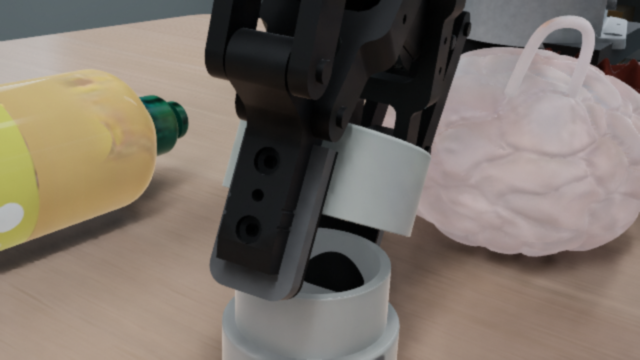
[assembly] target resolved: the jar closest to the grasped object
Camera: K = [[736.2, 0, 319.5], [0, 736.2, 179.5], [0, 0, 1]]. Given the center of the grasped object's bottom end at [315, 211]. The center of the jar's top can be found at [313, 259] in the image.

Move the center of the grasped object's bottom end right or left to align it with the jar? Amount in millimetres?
left, 0.3 mm

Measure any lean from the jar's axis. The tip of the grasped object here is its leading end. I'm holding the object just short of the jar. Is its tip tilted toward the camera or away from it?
Toward the camera.

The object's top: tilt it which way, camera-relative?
Toward the camera.

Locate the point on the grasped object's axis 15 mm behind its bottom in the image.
[330, 159]

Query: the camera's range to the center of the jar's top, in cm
20.9 cm

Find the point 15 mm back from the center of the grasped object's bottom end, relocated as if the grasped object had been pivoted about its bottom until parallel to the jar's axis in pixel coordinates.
[317, 160]

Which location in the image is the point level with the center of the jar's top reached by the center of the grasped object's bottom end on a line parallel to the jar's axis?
[314, 259]

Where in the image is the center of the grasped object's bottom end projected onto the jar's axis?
[314, 211]
